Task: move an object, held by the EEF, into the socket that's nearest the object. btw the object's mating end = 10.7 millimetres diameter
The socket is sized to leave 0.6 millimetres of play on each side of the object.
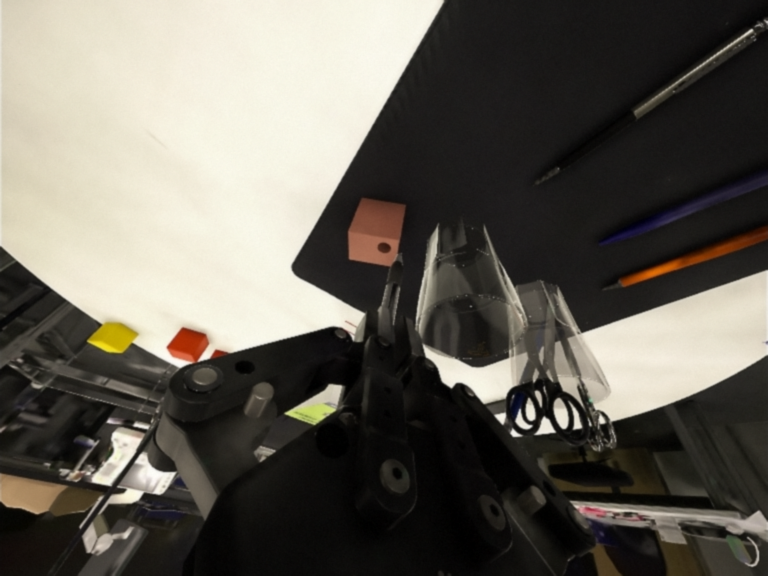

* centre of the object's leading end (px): (399,254)
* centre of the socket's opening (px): (384,247)
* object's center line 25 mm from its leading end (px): (395,274)
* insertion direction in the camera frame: [0.16, -0.74, 0.65]
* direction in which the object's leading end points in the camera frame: [0.16, -0.68, 0.72]
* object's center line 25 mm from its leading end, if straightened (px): (395,276)
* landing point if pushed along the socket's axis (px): (401,242)

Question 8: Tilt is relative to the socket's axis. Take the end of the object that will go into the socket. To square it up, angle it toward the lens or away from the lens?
Toward the lens

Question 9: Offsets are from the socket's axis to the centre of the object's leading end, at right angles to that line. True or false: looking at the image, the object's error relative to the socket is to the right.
True

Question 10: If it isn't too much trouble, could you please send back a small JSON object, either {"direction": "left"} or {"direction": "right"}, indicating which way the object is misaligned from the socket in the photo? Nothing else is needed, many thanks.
{"direction": "right"}

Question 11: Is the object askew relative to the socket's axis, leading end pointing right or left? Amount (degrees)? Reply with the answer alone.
1° right

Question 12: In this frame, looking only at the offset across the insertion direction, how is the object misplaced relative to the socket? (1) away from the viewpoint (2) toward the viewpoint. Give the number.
2

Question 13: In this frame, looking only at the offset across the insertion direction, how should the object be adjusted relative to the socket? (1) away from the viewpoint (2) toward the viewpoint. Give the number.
1
